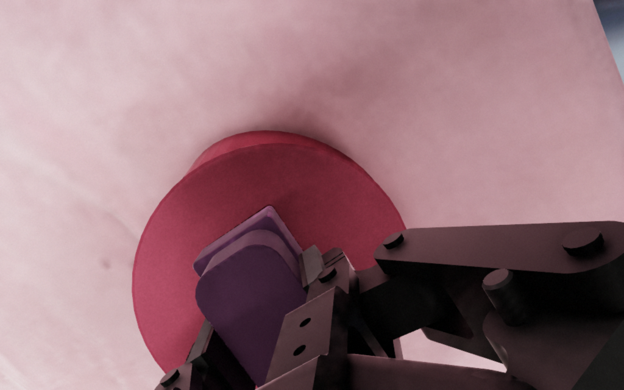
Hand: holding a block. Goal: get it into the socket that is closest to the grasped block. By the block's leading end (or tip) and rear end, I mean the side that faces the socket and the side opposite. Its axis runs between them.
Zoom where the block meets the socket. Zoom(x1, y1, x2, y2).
zoom(130, 70, 450, 390)
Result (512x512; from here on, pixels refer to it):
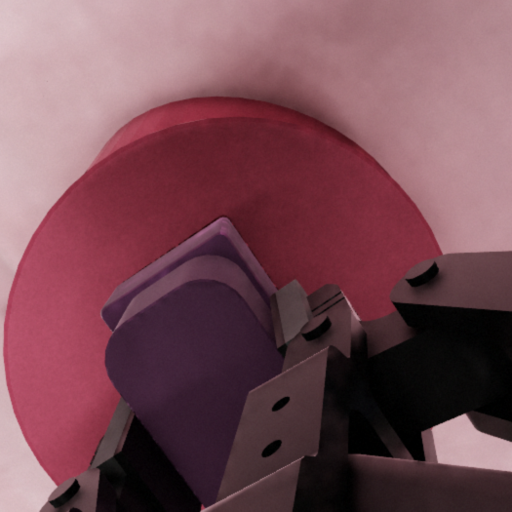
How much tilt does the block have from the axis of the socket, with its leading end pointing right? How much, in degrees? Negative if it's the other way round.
5
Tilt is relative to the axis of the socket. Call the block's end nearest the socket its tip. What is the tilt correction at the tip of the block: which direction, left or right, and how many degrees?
Left, 5°
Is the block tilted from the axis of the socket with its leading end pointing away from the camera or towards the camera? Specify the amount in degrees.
1 deg towards
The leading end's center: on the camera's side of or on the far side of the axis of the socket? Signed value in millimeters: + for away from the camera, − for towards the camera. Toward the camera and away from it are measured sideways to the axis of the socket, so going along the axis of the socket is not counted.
-6.0
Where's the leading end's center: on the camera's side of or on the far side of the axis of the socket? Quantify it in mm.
6.0 mm to the camera's side
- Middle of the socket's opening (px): [240, 344]
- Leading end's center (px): [244, 359]
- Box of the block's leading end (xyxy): [112, 214, 370, 495]
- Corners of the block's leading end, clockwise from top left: [112, 289], [225, 214], [370, 425], [263, 495]
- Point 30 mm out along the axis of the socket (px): [249, 383]
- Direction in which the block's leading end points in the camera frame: [-0.06, -0.14, 0.99]
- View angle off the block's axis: 20 deg
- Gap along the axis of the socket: 29.7 mm
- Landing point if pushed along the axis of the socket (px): [236, 324]
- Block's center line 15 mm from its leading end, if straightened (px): [250, 381]
